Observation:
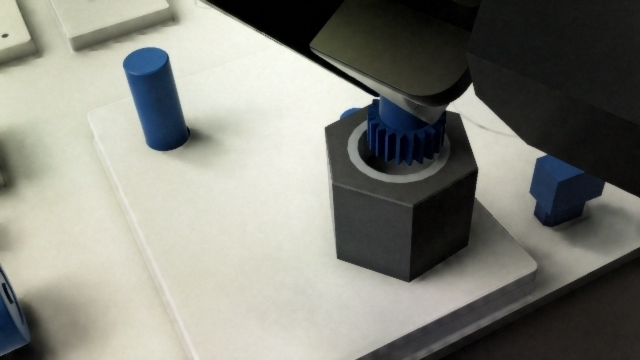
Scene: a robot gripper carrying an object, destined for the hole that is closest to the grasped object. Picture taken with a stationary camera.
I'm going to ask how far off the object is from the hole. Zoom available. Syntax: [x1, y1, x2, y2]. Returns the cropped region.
[320, 60, 500, 240]
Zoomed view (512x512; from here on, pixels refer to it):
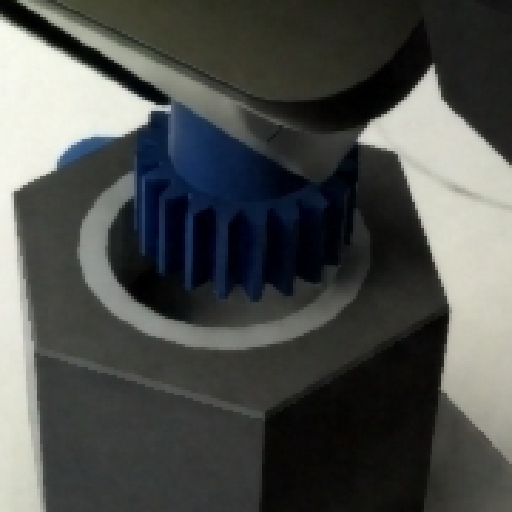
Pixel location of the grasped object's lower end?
(242, 224)
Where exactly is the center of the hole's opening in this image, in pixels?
(223, 244)
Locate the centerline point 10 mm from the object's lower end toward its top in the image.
(246, 151)
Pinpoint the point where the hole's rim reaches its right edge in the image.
(342, 248)
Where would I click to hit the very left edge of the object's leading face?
(134, 221)
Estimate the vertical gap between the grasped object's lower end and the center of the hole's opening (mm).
1.6 mm
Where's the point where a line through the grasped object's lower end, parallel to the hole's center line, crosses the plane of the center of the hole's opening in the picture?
(242, 236)
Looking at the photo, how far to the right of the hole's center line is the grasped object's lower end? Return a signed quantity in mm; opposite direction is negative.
1.9
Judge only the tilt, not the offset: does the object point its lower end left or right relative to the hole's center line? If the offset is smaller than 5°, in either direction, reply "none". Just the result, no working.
none
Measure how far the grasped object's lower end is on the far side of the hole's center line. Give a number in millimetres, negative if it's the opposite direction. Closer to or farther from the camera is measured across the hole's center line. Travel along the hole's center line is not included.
1.4
